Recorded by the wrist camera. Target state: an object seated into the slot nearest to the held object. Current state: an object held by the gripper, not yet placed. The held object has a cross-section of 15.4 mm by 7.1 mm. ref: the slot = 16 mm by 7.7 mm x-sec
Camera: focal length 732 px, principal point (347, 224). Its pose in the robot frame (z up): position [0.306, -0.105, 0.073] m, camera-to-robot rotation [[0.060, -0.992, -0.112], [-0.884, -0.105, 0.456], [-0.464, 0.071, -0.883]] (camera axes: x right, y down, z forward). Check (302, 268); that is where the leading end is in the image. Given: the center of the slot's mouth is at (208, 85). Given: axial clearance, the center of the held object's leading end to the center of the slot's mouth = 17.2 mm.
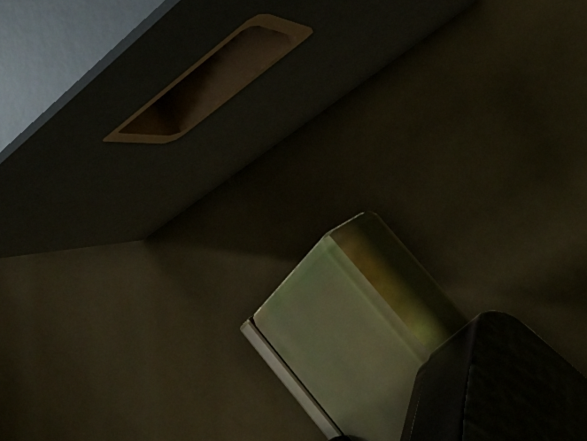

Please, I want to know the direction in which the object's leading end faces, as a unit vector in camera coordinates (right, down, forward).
[-0.64, -0.75, 0.15]

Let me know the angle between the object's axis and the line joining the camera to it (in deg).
81.7 degrees

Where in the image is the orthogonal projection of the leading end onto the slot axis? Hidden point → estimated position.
(296, 264)

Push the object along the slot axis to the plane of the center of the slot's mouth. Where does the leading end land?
(220, 99)

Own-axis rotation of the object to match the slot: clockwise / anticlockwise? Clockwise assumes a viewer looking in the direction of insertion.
Clockwise

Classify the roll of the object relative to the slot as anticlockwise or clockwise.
Anticlockwise

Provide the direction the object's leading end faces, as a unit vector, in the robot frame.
[0.69, 0.72, 0.11]

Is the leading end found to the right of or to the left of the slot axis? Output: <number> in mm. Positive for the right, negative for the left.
0.4

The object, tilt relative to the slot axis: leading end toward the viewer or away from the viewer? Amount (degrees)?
Away, 0.7 degrees

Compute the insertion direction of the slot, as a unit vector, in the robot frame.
[0.83, 0.56, 0.00]

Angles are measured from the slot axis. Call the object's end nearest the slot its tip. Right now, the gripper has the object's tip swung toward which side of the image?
Left

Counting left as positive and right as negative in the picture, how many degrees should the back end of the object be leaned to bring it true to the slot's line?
13.7°

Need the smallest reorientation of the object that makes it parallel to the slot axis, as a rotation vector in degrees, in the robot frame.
[-4, 5, -12]

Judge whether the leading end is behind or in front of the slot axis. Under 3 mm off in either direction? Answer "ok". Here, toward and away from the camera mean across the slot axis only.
Behind

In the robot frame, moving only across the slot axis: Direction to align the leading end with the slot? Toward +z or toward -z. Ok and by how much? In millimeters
+z, 3.4 mm

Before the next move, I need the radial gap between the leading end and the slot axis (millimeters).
3.8 mm
